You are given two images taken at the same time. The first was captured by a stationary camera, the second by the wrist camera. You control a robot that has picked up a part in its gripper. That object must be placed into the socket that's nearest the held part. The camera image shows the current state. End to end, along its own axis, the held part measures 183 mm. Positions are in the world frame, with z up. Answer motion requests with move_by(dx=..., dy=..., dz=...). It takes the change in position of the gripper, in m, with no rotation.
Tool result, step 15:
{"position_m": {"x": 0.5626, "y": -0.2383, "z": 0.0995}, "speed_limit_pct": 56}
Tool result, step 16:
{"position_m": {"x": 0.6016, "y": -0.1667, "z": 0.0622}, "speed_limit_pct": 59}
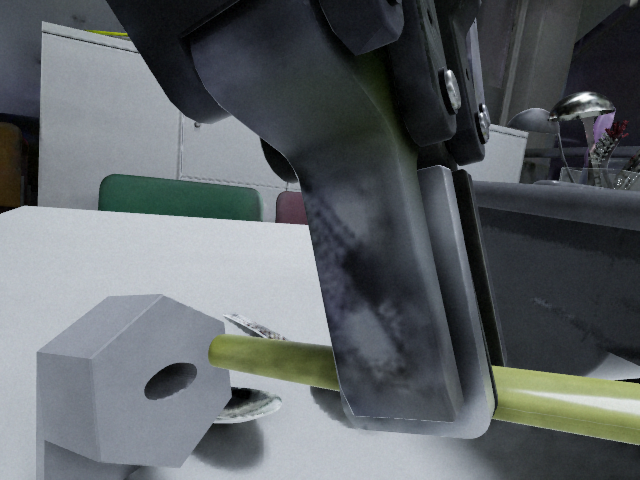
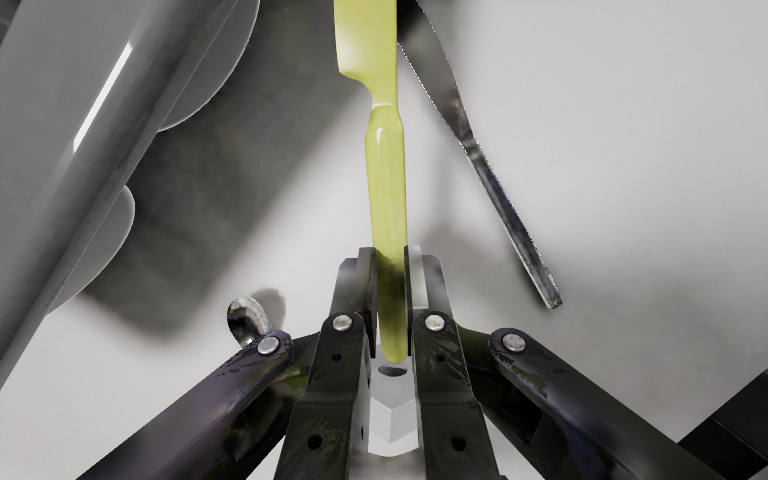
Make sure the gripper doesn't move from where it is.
move_by(dx=0.0000, dy=0.0000, dz=0.0000)
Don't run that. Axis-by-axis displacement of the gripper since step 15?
{"x": 0.0390, "y": 0.0716, "z": -0.0373}
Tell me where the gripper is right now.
{"x": 0.6016, "y": -0.1667, "z": 0.0622}
